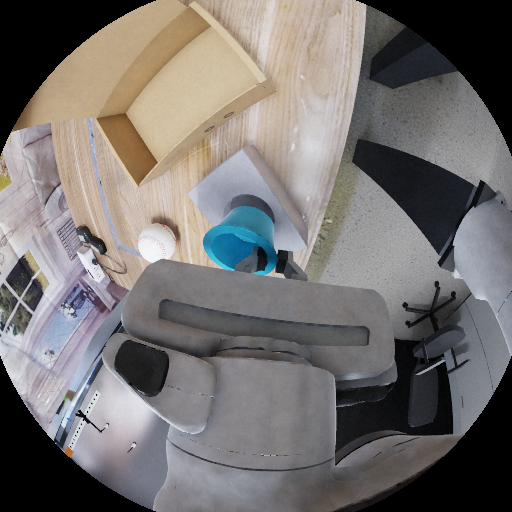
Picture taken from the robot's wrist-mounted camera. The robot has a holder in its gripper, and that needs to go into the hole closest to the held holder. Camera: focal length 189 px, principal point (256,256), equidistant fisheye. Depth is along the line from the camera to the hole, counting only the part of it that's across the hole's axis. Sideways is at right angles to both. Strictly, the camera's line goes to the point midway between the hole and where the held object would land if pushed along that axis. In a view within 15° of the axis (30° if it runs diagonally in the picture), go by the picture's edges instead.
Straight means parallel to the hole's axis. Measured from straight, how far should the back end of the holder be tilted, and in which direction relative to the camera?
12°, toward the camera
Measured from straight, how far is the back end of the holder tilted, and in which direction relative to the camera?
12°, away from the camera
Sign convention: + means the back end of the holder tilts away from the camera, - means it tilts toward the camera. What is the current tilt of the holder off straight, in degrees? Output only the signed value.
+12
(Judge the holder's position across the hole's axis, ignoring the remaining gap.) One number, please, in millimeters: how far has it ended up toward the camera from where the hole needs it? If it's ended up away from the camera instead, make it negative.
+6 mm
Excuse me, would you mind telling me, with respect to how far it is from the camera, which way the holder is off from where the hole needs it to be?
Too near the camera
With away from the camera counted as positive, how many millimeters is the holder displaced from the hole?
-6 mm
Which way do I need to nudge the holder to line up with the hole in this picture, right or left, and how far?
Left, 6 mm
